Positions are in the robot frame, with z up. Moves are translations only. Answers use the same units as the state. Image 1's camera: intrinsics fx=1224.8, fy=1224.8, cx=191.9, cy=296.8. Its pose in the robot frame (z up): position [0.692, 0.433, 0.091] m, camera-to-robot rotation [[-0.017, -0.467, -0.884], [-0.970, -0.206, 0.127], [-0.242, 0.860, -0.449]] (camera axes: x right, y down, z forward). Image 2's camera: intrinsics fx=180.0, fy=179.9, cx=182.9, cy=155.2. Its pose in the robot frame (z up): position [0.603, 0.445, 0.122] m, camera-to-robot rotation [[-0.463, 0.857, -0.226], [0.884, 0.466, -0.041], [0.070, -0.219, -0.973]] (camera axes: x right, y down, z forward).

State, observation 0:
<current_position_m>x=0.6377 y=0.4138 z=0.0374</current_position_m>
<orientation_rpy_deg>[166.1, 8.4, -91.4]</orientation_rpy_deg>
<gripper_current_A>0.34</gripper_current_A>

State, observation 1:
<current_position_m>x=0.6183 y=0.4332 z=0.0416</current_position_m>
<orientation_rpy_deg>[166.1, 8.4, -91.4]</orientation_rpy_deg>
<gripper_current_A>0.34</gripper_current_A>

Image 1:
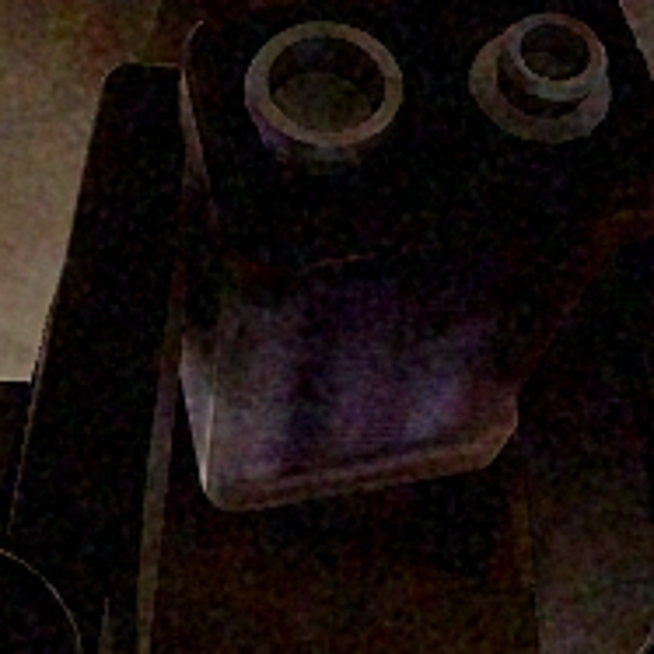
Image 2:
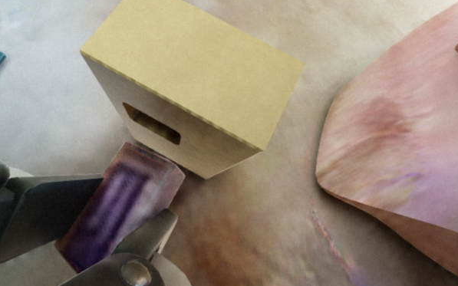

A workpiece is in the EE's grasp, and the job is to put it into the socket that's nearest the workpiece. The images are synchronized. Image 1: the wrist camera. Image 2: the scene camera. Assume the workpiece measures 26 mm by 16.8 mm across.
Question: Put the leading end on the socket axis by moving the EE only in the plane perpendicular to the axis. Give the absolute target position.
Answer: x=0.6180 y=0.4245 z=0.0415
